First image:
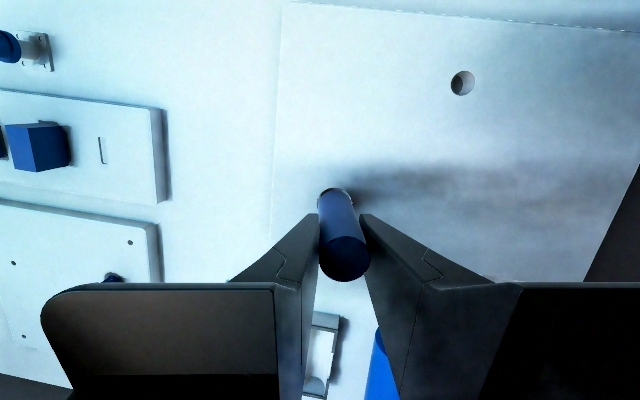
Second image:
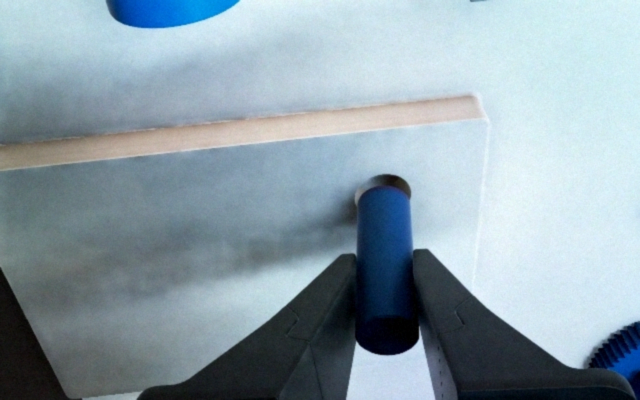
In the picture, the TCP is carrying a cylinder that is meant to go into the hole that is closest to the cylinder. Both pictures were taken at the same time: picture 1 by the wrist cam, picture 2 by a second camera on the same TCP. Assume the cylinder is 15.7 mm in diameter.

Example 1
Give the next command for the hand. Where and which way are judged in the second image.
Tilt the cylinder's rear end 8° to the right, pivoting on its leading end. Then guide it straight in.

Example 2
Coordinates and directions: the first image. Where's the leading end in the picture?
[334, 206]

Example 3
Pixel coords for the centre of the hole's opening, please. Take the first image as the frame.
[334, 204]

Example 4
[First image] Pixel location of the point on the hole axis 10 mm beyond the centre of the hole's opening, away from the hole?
[332, 212]

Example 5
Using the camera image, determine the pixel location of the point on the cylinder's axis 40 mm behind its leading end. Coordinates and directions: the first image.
[342, 246]

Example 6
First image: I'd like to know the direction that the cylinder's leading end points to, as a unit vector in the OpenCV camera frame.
[-0.02, -0.31, 0.95]

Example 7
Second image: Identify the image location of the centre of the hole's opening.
[382, 196]

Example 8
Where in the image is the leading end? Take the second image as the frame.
[383, 204]

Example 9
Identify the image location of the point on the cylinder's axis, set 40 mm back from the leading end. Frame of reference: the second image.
[386, 308]

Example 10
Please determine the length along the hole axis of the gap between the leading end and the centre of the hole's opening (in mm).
3.1 mm

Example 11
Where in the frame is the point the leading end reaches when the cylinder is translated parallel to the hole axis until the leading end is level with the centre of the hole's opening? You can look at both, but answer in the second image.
[382, 198]

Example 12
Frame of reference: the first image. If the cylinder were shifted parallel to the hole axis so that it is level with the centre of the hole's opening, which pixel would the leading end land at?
[335, 204]
